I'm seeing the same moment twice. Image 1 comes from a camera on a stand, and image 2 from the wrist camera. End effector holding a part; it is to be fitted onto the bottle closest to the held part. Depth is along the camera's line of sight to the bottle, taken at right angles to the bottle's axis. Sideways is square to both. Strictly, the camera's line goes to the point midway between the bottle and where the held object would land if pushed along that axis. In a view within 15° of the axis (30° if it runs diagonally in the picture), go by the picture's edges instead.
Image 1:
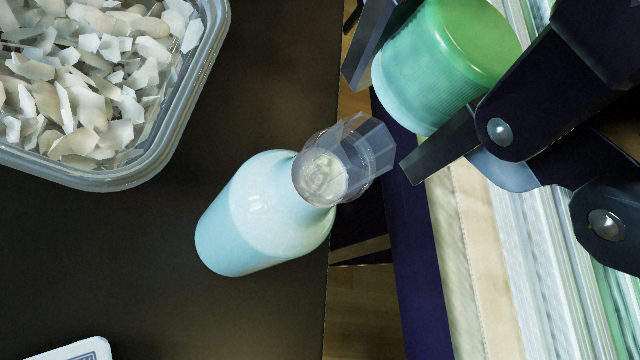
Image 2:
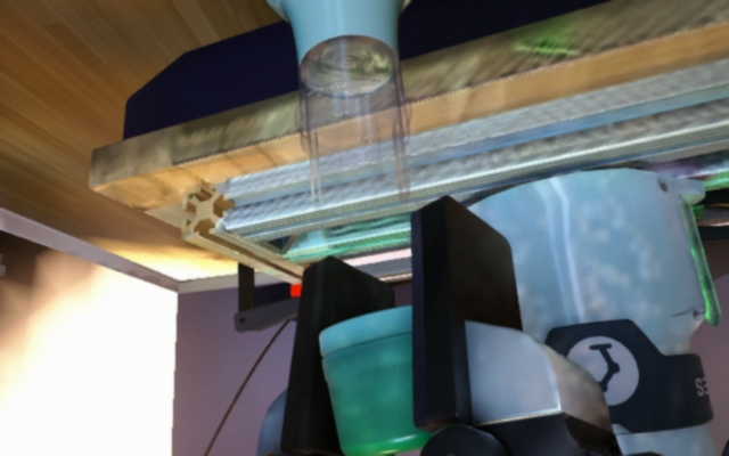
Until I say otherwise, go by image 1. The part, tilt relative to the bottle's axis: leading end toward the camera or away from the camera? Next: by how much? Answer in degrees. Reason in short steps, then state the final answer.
Leading end at (416, 91)
20 mm back along its center line: (480, 32)
If it were straight, that would be at (481, 41)
The difference has a component of 4.7 px away from the camera
At about 2.99 px/mm, that's 4.7 / 2.99 = 1.6 mm
Its tail end leans asin(1.6 / 20) = 5° that way, so its leading end points toward the camera
=> 5° toward

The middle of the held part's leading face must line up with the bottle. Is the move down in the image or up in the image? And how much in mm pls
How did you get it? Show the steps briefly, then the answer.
Leading end at (416, 91), bottle at (367, 144)
Gap along the axis ≈ 25.0 mm
Pushed straight on, it lands at (362, 132)
Its miss has a component of 12.0 px up in the image
Scale that way ≈ 3.47 px/mm
Offset = 12.0 / 3.47 = 3.5 mm
=> 3.5 mm down
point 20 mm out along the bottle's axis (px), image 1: (409, 113)
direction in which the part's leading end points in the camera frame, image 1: [-0.43, 0.40, 0.81]
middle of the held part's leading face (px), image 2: (388, 321)
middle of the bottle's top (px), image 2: (361, 200)
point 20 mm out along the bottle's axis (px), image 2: (370, 297)
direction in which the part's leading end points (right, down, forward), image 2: [-0.20, -0.92, 0.34]
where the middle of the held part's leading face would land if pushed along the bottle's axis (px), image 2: (375, 194)
